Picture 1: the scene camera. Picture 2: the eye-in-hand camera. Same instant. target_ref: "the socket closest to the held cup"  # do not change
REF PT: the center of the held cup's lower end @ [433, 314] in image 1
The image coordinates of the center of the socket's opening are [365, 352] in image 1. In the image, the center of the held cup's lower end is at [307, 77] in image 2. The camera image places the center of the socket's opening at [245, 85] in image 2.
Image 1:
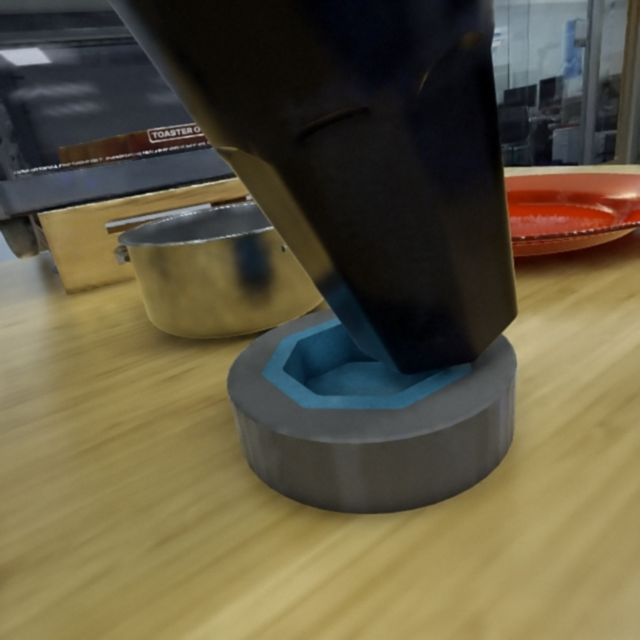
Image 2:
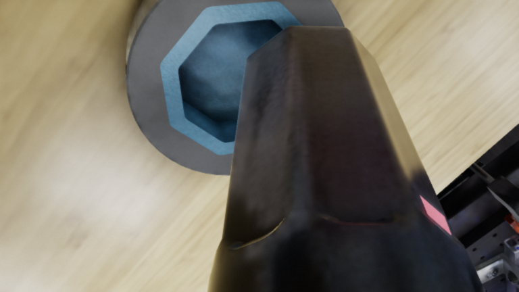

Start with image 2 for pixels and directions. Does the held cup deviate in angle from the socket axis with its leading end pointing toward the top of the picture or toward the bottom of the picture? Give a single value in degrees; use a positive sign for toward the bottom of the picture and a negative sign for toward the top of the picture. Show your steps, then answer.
Leading end at [307, 77]
50 mm back along its center line: [322, 184]
If it were straight, that would be at [369, 145]
The difference has a component of 41.2 px toward the bottom of the picture
At about 2.59 px/mm, that's 41.2 / 2.59 = 15.9 mm
Its back end leans asin(15.9 / 50) = 19° that way, so its leading end points toward the top of the picture
Answer: -19

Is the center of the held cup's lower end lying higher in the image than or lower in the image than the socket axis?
higher

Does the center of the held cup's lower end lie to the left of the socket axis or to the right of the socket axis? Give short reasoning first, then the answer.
Leading end at [307, 77], socket at [245, 85]
Gap along the axis ≈ 10.6 mm
Pushed straight in, it lands at [298, 67]
Its miss has a component of 52.6 px to the right
Scale that way ≈ 2.29 px/mm
Offset = 52.6 / 2.29 = 23.0 mm
Answer: right

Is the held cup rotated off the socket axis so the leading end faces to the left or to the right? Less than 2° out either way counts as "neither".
right
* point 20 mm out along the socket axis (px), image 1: [359, 297]
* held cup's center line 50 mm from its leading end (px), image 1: [382, 181]
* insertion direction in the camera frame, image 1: [0.13, 0.92, 0.38]
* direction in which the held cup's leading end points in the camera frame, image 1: [0.41, 0.70, 0.58]
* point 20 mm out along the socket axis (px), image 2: [258, 108]
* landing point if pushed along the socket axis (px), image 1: [434, 343]

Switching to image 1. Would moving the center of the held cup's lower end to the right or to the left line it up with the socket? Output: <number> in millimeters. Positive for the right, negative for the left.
-23.4

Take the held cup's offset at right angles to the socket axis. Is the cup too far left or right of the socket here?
right
